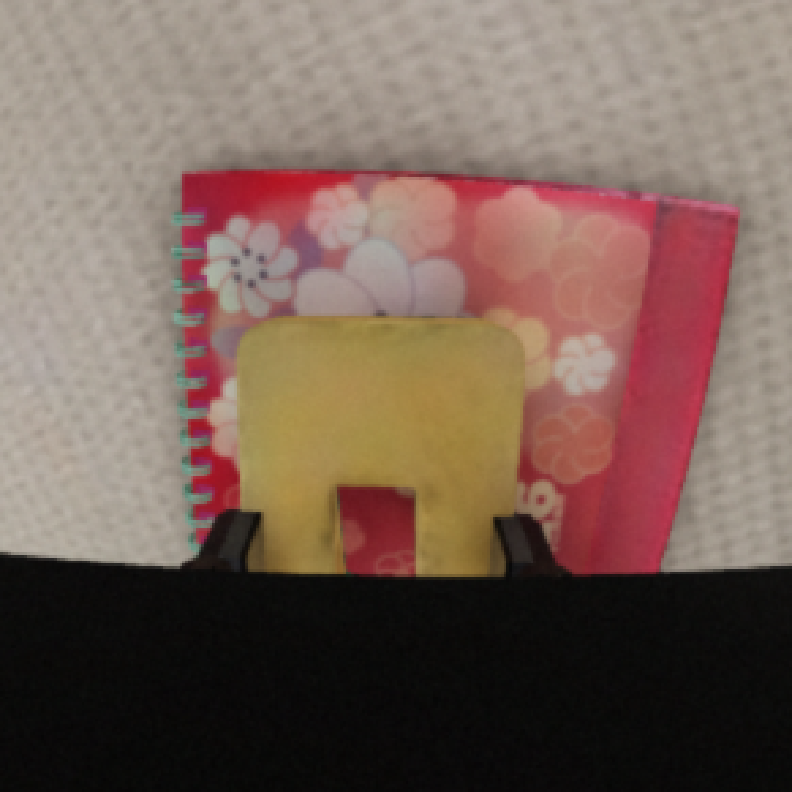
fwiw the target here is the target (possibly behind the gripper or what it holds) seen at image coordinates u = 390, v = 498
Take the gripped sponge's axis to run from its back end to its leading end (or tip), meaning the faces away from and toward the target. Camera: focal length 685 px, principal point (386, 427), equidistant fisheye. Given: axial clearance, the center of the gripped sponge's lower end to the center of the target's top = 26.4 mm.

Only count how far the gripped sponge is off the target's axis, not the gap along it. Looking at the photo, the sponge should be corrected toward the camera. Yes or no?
No
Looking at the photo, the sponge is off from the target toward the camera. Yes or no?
Yes
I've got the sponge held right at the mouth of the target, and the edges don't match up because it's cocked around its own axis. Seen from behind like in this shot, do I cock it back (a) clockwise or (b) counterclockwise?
a
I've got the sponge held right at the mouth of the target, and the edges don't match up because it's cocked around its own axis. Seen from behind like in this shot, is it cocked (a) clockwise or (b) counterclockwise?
b
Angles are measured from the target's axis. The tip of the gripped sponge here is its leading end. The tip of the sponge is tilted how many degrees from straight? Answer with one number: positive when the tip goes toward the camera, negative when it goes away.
-12°
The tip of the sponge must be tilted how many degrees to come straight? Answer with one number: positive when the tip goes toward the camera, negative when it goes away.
+12°
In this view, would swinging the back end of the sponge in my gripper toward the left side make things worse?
No
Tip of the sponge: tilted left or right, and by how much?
Left by 5°
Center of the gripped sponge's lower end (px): (379, 508)
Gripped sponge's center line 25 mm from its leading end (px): (378, 539)
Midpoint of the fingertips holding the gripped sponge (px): (377, 529)
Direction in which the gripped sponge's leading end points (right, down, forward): [0.00, -0.21, 0.98]
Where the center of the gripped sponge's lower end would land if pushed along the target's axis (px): (390, 469)
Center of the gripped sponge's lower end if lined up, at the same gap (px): (379, 539)
